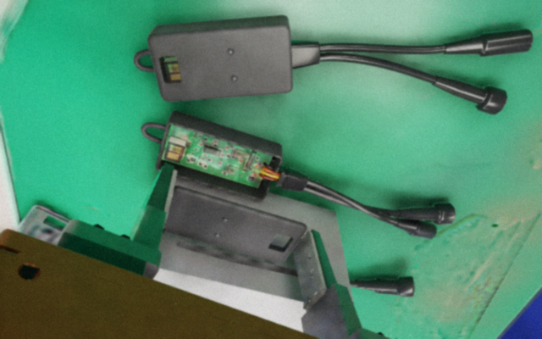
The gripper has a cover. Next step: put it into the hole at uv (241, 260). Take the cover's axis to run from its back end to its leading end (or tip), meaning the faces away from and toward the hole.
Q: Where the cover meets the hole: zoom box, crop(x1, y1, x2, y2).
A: crop(50, 29, 360, 339)
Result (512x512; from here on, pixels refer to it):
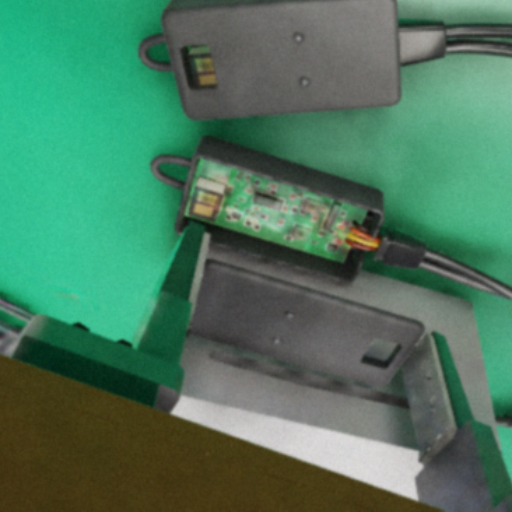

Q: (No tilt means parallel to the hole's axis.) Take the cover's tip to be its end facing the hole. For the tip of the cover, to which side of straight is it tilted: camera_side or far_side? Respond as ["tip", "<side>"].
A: ["tip", "far_side"]

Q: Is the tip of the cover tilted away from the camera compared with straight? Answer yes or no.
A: yes

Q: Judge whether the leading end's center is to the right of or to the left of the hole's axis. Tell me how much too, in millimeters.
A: left, 12 mm
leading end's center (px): (284, 360)
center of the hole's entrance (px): (316, 382)
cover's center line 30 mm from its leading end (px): (312, 304)
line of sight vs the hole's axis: 44°
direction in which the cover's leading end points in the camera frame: [-0.35, 0.66, 0.67]
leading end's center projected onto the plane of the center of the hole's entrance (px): (281, 365)
